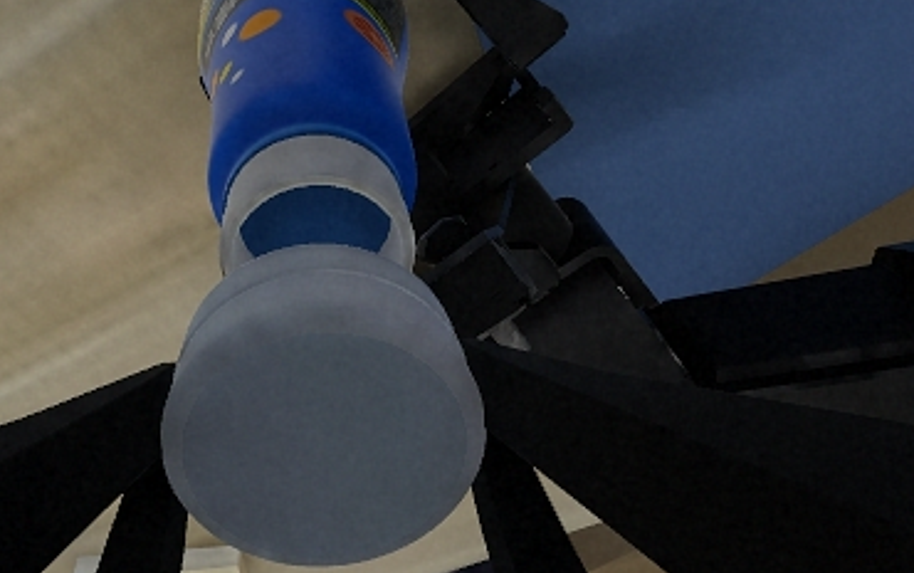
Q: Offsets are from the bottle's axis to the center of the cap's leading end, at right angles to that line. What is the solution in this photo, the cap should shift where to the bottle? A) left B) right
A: B
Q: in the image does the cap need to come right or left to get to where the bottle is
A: right
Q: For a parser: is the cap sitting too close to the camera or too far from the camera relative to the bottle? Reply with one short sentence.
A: It is too far from the camera.
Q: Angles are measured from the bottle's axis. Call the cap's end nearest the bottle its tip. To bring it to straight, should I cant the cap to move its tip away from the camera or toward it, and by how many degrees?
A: Tip toward the camera, 11°
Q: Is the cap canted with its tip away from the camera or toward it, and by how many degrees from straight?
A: Tip away from the camera, 11°
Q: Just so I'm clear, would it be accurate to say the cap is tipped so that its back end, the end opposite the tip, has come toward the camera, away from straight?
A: Yes
